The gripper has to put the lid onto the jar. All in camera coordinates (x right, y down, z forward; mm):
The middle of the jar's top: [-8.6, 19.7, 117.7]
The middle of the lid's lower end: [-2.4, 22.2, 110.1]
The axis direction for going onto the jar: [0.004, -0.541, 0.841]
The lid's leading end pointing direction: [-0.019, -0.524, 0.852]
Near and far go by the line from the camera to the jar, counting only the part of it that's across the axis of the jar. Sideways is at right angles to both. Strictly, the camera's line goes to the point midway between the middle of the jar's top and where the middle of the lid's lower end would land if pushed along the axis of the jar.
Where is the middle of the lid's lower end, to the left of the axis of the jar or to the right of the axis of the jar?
right

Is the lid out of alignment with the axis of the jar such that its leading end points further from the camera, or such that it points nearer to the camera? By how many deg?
1 degree further

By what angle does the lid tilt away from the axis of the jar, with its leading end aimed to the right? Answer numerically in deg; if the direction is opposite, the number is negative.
-1

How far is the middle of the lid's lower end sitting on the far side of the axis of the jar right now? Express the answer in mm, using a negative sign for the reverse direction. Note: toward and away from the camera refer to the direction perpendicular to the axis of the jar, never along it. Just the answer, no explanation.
-2.5
